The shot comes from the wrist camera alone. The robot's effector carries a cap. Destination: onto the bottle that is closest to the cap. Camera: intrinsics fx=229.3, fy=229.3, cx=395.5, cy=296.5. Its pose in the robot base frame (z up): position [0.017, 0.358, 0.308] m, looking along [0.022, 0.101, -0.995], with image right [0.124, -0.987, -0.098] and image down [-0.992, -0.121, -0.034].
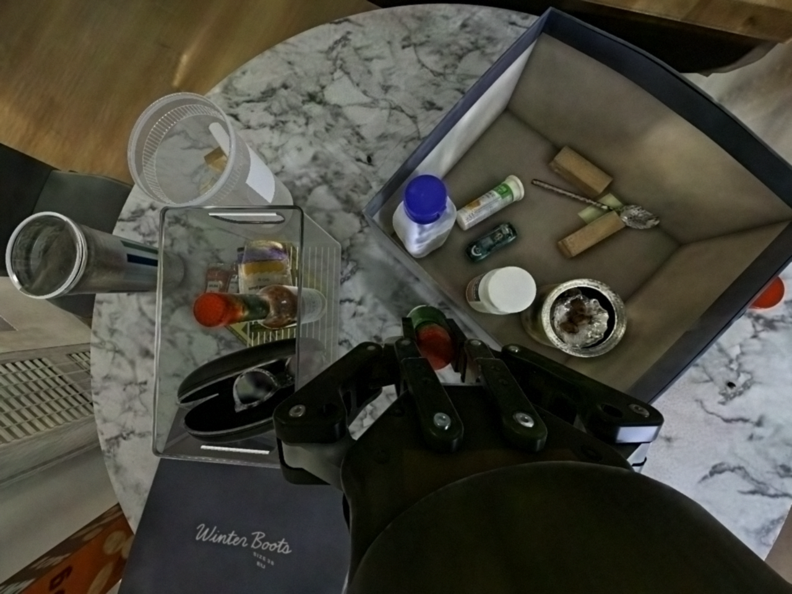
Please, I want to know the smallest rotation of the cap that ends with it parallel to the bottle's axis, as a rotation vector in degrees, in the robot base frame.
[-10, 19, 0]
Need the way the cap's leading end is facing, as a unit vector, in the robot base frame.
[0.32, 0.18, -0.93]
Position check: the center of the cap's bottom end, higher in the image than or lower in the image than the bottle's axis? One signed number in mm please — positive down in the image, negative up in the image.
0.0
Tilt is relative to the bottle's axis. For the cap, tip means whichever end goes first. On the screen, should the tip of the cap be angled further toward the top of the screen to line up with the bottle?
No
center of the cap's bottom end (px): (430, 341)
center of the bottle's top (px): (430, 339)
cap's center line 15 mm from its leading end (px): (434, 353)
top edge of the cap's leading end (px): (431, 323)
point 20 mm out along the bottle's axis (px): (431, 344)
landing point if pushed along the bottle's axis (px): (429, 339)
